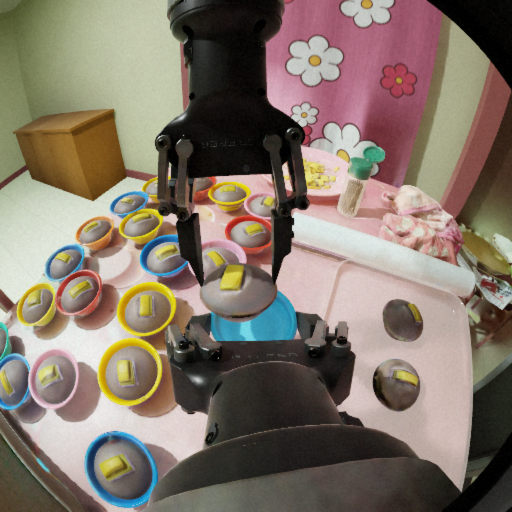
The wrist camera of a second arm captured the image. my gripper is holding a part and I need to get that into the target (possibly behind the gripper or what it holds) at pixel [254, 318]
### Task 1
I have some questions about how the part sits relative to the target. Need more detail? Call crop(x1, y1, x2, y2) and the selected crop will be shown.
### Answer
crop(150, 220, 340, 410)
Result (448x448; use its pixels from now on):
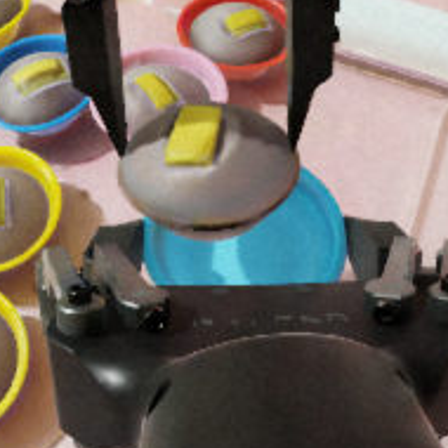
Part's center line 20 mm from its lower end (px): x=208, y=158
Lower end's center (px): x=212, y=200
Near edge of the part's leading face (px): x=208, y=244

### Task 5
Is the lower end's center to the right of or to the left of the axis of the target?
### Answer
Left
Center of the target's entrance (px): x=245, y=231
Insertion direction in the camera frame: [-0.04, 0.69, 0.72]
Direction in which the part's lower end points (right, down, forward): [0.02, 0.83, 0.55]

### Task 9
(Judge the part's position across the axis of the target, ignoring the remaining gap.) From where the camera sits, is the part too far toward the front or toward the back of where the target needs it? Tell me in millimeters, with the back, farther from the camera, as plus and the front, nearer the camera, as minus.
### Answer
+7 mm

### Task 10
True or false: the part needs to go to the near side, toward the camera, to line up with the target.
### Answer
True
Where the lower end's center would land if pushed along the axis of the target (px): x=212, y=214

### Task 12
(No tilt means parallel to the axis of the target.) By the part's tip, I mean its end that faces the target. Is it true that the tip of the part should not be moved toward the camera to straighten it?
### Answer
Yes

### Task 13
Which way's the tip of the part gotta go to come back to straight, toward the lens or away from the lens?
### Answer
Away
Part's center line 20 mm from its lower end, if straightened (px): x=212, y=167
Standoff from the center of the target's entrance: 9 mm
